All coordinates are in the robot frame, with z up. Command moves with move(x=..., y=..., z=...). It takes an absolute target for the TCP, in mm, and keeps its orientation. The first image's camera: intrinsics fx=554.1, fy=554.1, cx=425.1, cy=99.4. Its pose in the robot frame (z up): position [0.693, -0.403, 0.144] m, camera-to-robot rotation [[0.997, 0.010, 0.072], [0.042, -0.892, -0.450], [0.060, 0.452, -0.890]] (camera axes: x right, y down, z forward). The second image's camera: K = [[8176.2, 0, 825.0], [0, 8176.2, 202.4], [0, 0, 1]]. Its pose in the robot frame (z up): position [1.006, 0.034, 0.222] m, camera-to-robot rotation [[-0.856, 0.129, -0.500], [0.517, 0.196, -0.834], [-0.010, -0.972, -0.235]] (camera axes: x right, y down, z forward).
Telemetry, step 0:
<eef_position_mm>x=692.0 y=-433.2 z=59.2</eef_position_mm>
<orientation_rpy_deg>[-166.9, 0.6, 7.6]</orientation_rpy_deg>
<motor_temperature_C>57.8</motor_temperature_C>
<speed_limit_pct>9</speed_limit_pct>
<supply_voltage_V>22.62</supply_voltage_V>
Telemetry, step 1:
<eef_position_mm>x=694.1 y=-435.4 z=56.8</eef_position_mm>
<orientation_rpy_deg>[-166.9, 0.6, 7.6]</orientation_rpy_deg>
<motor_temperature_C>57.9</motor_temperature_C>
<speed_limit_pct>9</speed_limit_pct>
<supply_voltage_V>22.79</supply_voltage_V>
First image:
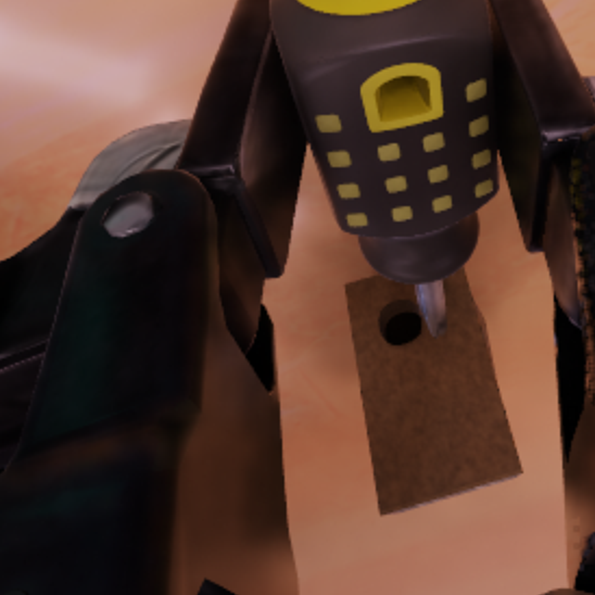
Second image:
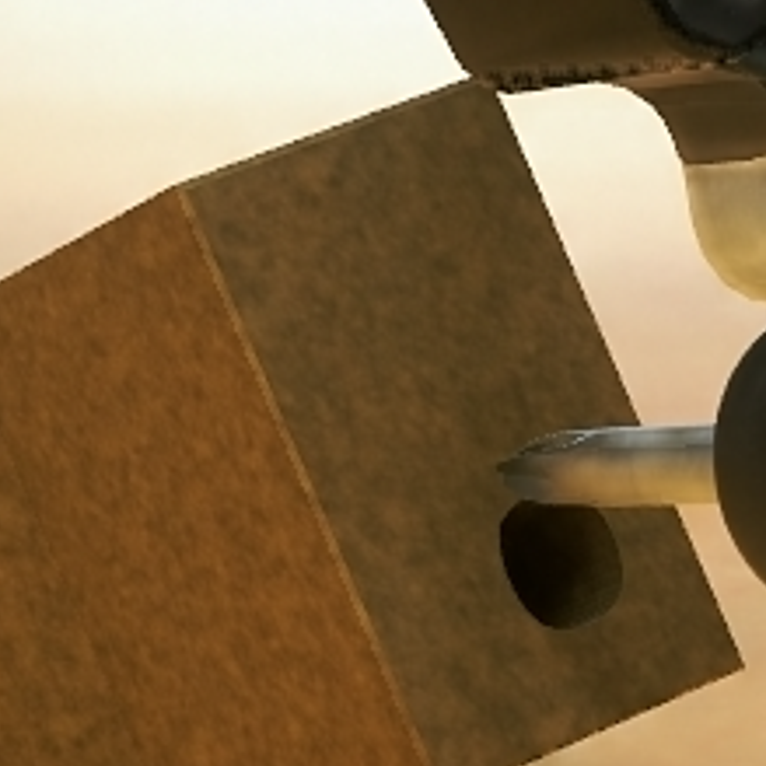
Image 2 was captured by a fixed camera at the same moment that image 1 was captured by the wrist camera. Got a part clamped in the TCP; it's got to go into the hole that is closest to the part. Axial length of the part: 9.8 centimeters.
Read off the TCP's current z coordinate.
56.8 mm

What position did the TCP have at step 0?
x=692.0 y=-433.2 z=59.2

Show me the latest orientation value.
[-166.9, 0.6, 7.6]

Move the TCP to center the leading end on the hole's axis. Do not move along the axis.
move(x=683.8, y=-434.1, z=51.0)
